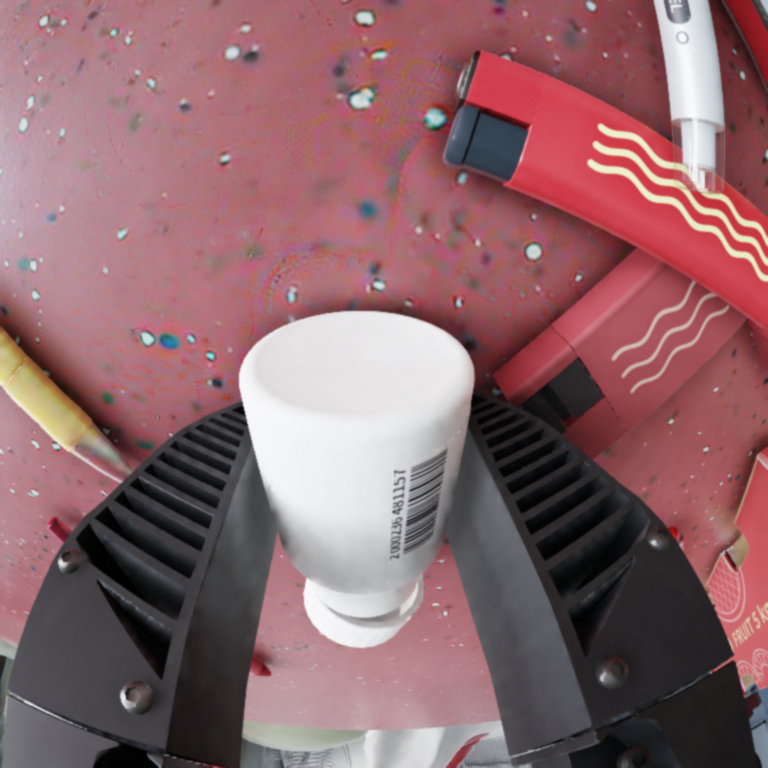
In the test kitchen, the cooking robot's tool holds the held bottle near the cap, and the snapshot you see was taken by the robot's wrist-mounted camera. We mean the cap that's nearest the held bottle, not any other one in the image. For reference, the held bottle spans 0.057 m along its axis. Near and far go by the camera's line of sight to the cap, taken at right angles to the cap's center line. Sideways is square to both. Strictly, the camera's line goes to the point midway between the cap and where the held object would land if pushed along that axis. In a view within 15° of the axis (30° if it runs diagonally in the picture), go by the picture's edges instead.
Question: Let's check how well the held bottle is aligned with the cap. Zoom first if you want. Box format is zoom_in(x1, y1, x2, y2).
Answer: zoom_in(180, 280, 620, 720)
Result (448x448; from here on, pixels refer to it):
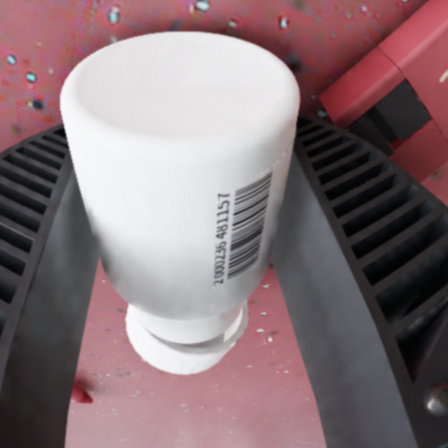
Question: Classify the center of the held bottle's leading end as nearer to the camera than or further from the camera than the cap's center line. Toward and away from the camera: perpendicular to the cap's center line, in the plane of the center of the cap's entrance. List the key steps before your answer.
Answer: Leading end at [187, 293], cap at [192, 301]
Gap along the axis ≈ 6.9 mm
Pushed straight in, it lands at [180, 307]
Its miss has a component of 10.6 px nearer to the camera
Scale that way ≈ 3.27 px/mm
Offset = 10.6 / 3.27 = 3.2 mm
Final answer: nearer
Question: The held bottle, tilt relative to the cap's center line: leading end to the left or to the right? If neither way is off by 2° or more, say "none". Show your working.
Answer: Leading end at [187, 293]
50 mm back along its center line: [180, 116]
If it were straight, that would be at [267, 122]
The difference has a component of 78.6 px to the left
At about 6.58 px/mm, that's 78.6 / 6.58 = 11.9 mm
Its rear end leans asin(11.9 / 50) = 14° that way, so its leading end points to the right
Final answer: right
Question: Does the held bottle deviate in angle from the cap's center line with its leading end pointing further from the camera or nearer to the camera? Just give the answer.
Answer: further
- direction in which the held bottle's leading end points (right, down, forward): [-0.01, 0.84, 0.54]
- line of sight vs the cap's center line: 34°
